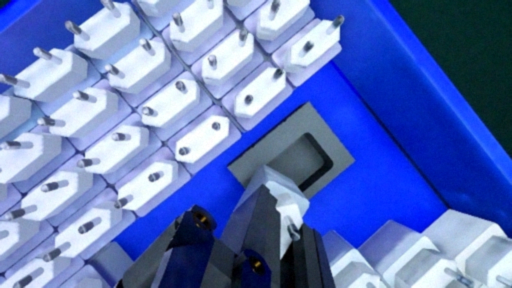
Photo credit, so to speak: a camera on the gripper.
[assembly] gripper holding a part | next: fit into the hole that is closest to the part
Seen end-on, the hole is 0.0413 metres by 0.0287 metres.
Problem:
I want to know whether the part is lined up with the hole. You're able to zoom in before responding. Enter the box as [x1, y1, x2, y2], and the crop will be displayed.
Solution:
[160, 60, 370, 270]
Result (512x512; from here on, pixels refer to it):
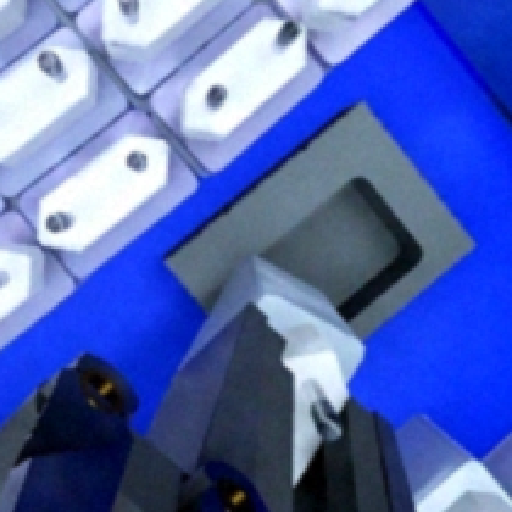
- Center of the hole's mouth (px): (334, 263)
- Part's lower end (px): (251, 336)
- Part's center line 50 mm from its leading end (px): (276, 411)
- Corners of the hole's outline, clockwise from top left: (238, 271), (361, 171), (428, 255), (307, 356)
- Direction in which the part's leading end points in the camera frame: [-0.07, -0.13, 0.99]
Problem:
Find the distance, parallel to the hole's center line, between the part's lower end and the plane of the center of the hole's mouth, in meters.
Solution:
Can't tell exactly from nearly end-on: roughly 0.0000 to 0.0140 m. A side view would settle it.
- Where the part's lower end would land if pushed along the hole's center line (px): (250, 334)
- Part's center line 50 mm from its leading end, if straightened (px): (281, 381)
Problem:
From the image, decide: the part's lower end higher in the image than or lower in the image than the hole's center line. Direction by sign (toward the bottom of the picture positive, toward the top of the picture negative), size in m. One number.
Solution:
0.0182
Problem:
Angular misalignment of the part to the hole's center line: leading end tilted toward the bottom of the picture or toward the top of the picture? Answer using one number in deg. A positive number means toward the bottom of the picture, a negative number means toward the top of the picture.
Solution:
-7
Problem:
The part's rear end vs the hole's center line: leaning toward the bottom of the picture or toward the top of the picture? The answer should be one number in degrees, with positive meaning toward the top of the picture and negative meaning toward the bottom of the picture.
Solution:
-7
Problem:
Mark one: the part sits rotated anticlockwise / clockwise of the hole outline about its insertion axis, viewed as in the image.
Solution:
anticlockwise
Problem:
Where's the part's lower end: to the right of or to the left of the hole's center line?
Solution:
Left
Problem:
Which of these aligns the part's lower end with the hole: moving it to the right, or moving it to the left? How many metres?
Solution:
Right, 0.0220 m
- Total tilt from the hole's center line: 7°
